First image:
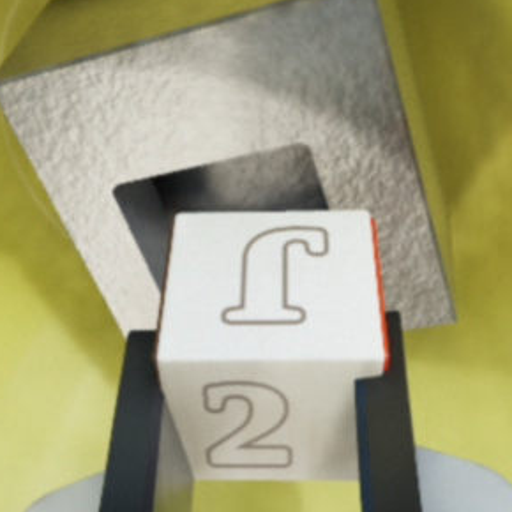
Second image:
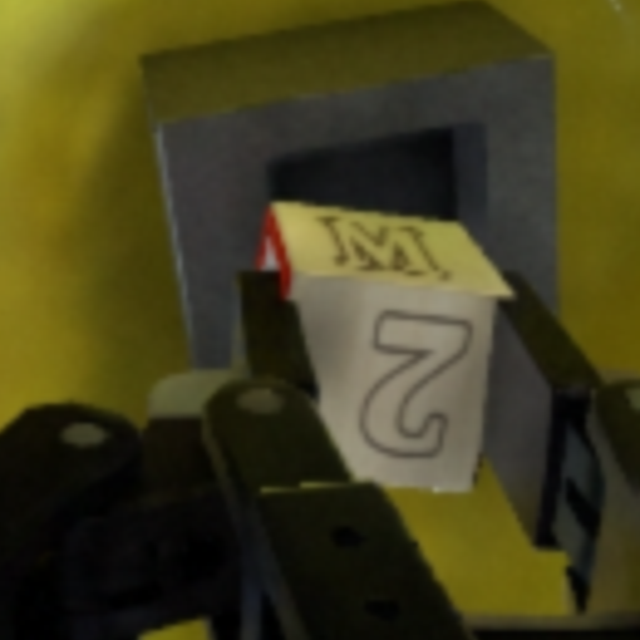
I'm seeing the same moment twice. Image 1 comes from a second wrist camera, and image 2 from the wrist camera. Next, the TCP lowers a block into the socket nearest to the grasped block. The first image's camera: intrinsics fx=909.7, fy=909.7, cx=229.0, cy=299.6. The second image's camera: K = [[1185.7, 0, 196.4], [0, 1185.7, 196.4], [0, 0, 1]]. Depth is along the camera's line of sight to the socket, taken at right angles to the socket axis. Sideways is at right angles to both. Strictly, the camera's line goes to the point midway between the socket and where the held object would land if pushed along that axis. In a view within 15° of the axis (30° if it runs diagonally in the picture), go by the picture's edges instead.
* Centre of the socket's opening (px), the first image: (236, 245)
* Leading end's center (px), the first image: (273, 277)
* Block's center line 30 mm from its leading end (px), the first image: (270, 425)
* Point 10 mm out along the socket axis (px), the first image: (229, 279)
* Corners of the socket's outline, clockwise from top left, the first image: (107, 186), (307, 140), (359, 301), (179, 332)
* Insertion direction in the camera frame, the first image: [0.14, -0.64, 0.76]
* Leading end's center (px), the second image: (349, 300)
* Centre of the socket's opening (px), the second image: (382, 234)
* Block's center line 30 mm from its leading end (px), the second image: (386, 381)
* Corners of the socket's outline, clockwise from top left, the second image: (263, 157), (485, 118), (493, 306), (286, 343)
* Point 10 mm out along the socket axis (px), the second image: (398, 261)
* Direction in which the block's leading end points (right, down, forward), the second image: [-0.04, -0.28, 0.96]
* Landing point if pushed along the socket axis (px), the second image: (329, 257)
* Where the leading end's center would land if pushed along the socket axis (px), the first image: (282, 224)
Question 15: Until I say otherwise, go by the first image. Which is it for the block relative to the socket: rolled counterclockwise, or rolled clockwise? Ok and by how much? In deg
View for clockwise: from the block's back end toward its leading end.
Clockwise, 16 deg
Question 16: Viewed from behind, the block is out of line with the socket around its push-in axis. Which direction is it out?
Clockwise
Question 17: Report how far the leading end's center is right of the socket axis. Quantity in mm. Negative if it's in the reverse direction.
7.3
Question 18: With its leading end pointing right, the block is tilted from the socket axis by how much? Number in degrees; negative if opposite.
-6
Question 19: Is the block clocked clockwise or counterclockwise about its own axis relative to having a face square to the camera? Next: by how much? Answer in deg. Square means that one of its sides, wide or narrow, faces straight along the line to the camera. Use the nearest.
Counterclockwise, 2 deg
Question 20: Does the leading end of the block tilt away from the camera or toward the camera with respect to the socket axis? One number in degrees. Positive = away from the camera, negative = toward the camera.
-5
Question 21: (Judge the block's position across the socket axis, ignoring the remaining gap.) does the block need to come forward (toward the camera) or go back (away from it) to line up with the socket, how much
back, 6.5 mm
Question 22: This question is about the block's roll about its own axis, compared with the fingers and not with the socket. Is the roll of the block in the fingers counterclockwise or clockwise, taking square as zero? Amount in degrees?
Clockwise, 7 deg
